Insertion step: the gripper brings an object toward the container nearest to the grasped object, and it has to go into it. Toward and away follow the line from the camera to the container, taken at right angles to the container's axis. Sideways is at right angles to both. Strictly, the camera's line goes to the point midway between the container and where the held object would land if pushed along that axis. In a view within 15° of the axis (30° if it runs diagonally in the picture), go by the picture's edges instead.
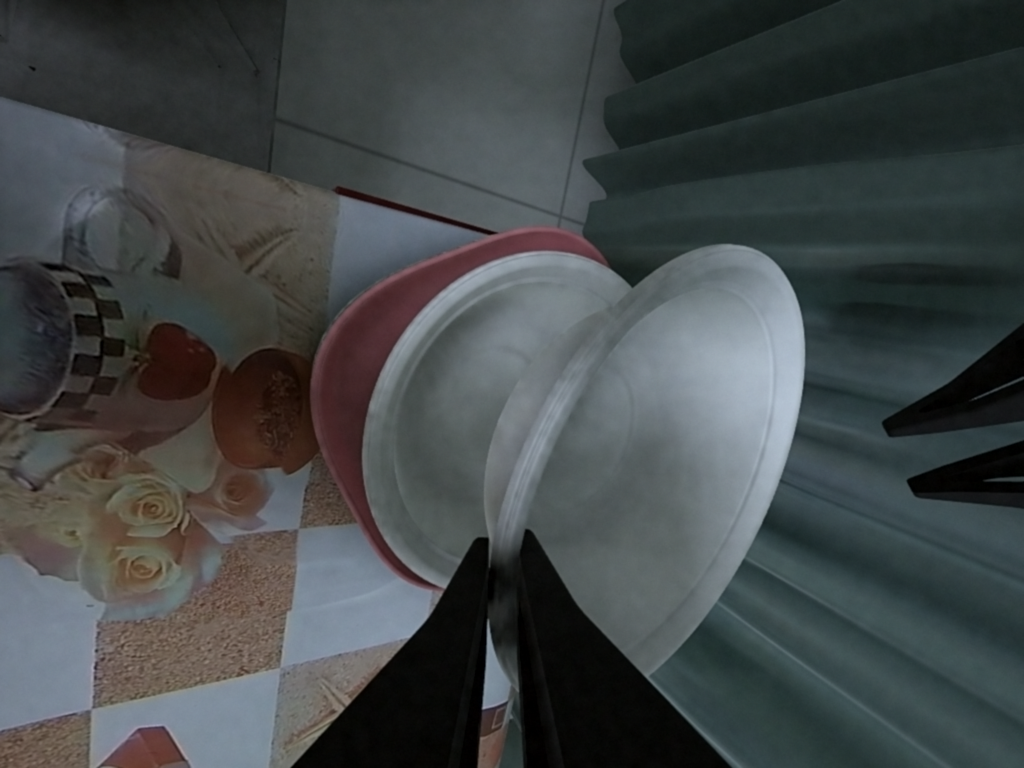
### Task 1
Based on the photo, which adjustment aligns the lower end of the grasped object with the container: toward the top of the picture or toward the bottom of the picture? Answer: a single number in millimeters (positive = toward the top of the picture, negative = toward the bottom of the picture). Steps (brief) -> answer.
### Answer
Leading end at x=580, y=437, container at x=546, y=435
Gap along the axis ≈ 17.4 mm
Pushed straight in, it lands at x=551, y=422
Its miss has a component of 14.6 px toward the top of the picture
Scale that way ≈ 2.59 px/mm
Offset = 14.6 / 2.59 = 5.6 mm
So: -5.6
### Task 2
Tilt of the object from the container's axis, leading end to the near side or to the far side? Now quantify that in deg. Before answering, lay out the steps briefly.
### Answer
If it were straight, the object would be seen about 45° from end-on
It's seen about 53° from end-on
Its tail end leans 53 - 45 = 8° to the far side, so its leading end points to the near side
So: Near side, 8°
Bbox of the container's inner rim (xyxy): [382, 266, 662, 585]
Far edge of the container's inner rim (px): x=638, y=485
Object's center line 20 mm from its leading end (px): x=624, y=460
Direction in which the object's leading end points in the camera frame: [-0.62, -0.29, 0.73]
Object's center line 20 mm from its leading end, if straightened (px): x=619, y=458
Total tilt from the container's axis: 9°
